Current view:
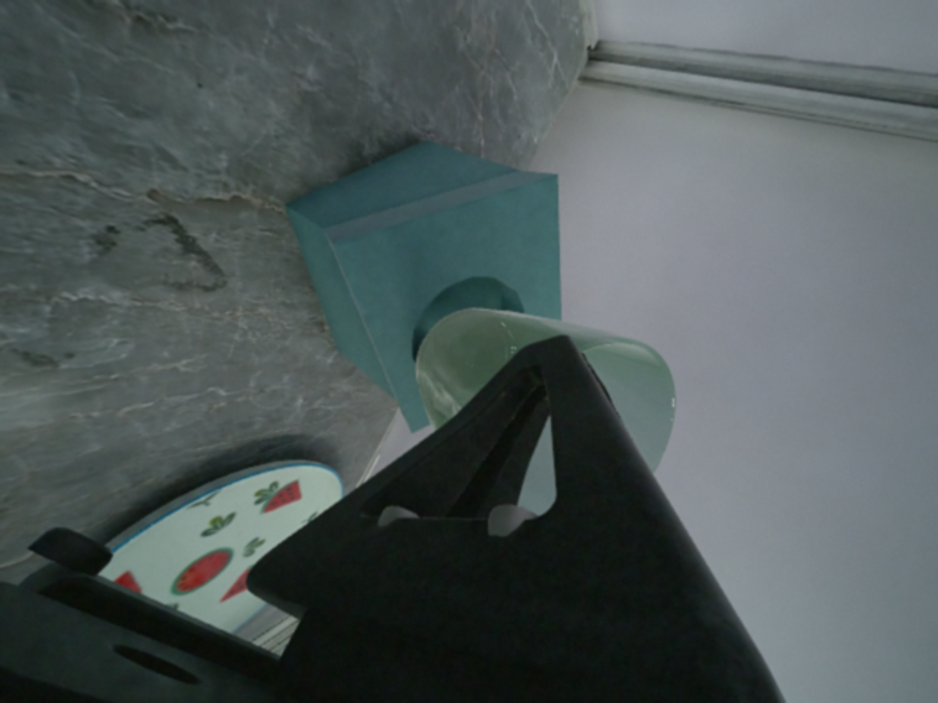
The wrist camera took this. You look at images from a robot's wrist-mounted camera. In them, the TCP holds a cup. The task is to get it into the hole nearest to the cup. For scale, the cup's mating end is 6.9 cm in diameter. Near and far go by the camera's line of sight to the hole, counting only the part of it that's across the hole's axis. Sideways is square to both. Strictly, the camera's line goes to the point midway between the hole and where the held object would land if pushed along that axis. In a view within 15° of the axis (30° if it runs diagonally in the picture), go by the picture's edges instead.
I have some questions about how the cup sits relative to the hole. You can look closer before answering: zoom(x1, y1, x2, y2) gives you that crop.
zoom(260, 200, 590, 530)
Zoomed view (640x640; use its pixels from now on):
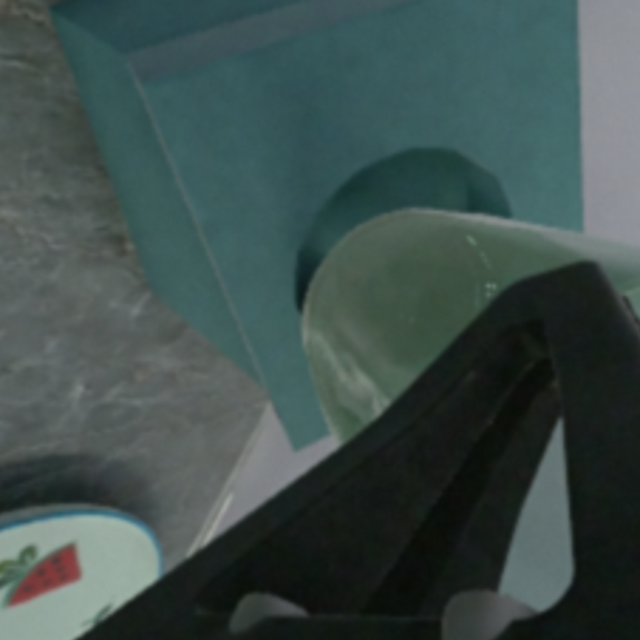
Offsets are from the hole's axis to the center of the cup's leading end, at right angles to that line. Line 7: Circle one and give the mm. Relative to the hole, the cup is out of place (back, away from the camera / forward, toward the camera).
Back, away from the camera, 3.6 mm
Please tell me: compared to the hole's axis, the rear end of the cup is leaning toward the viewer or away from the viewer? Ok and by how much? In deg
7.3 degrees toward
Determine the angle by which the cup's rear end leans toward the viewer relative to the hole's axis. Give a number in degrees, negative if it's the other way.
7.3
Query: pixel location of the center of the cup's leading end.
(401, 310)
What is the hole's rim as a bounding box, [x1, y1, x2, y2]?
[295, 148, 512, 368]
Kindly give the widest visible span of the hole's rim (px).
244
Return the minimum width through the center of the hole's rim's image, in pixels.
191
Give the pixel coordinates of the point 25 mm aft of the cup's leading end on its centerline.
(442, 345)
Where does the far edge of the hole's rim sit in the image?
(469, 330)
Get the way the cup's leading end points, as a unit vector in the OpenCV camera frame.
[-0.42, -0.33, 0.84]
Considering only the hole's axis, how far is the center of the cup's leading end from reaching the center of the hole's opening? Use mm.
7.0 mm
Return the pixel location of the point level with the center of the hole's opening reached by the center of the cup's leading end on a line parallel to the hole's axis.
(391, 299)
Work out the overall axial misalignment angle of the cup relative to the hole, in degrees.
8.8
